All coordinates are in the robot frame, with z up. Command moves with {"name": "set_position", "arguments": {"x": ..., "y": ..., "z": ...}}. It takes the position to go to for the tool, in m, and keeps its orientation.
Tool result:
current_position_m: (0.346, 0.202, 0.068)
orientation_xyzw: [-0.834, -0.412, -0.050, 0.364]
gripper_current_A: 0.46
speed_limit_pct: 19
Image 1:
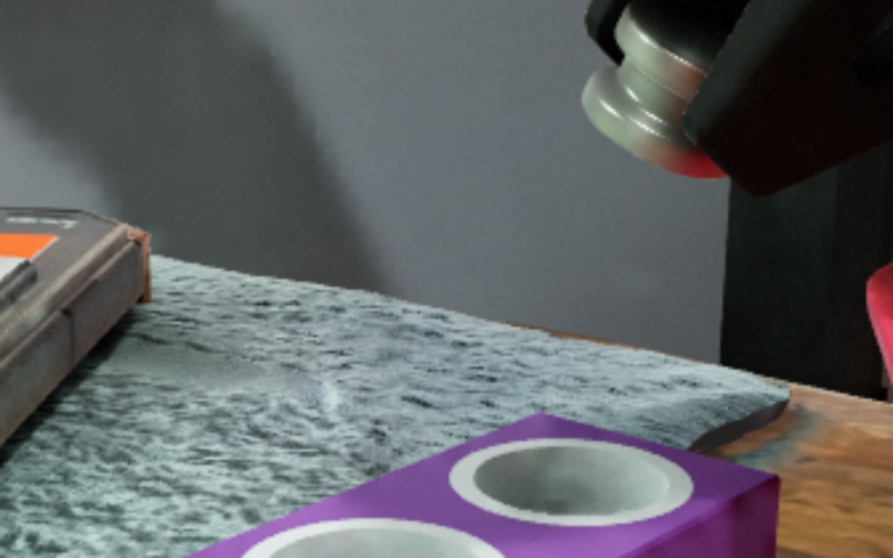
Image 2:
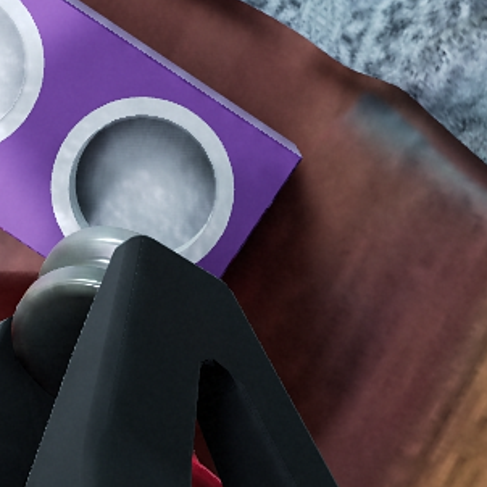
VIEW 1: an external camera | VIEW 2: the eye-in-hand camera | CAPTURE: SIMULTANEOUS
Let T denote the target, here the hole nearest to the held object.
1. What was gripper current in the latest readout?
0.46 A
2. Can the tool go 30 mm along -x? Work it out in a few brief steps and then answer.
Now at (0.346, 0.202, 0.068)
Move by (-0.030, 0.000, 0.000)
x: 0.346 - 0.030 = 0.316
y: 0.202 + 0.000 = 0.202
z: 0.068 + 0.000 = 0.068
Answer: {"name": "set_position", "arguments": {"x": 0.316, "y": 0.202, "z": 0.068}}
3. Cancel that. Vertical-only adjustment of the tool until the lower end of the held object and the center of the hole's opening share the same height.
{"name": "set_position", "arguments": {"x": 0.346, "y": 0.202, "z": 0.031}}
